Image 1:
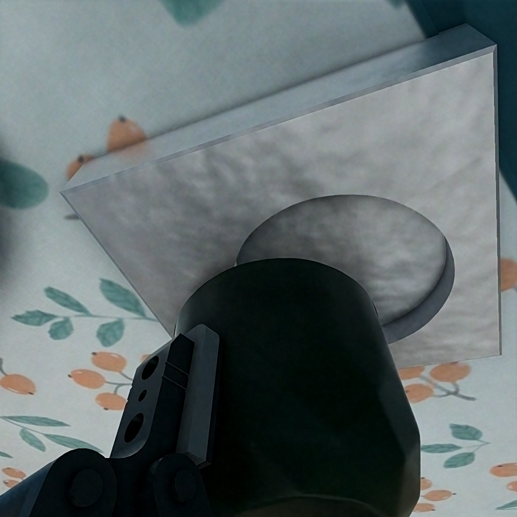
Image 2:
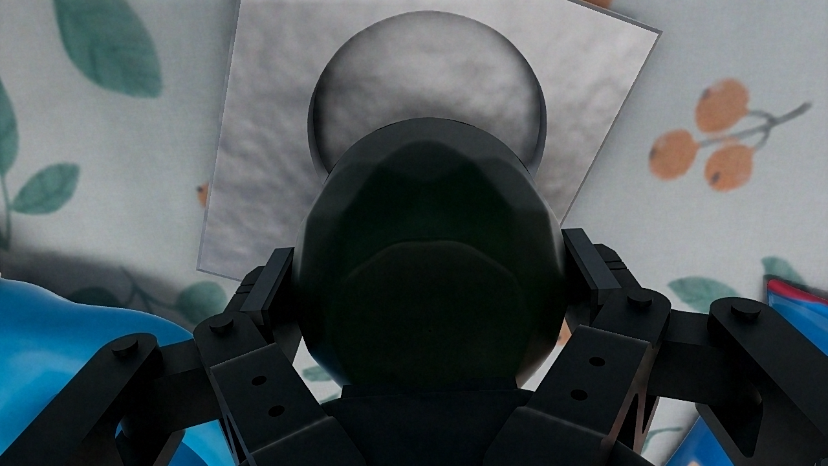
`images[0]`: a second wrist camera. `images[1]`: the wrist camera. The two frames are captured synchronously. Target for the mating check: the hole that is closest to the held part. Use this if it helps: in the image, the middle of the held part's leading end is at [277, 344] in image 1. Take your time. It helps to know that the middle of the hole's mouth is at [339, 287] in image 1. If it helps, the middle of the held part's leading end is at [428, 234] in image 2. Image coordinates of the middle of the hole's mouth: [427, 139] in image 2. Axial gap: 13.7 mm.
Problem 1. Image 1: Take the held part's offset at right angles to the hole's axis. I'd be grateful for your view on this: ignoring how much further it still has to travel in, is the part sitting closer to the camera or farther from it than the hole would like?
farther

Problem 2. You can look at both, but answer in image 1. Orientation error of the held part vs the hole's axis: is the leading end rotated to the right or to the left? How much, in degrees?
8° left

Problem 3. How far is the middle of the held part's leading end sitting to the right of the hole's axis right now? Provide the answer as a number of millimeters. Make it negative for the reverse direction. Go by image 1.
-24

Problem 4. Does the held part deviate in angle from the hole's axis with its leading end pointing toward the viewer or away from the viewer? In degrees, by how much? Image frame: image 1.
7° away

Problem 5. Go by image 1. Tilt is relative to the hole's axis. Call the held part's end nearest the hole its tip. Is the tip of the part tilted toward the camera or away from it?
away
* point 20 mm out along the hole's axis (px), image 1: [343, 328]
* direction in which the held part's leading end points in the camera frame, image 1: [-0.05, -0.54, 0.84]
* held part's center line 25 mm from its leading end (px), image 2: [428, 261]
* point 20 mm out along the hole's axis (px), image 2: [428, 161]
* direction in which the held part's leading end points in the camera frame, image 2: [0.03, -0.32, 0.95]
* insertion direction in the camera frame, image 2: [0.01, -0.49, 0.87]
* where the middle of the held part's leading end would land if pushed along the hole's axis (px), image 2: [428, 215]
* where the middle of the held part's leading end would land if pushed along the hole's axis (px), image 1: [278, 317]

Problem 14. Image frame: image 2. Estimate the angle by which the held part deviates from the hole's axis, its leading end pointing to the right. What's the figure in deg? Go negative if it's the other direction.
1

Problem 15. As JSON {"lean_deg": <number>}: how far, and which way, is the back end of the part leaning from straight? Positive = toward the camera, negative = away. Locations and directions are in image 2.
{"lean_deg": 11}

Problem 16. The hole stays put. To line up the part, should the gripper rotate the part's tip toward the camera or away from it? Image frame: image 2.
Rotate the tip 11° toward the camera.
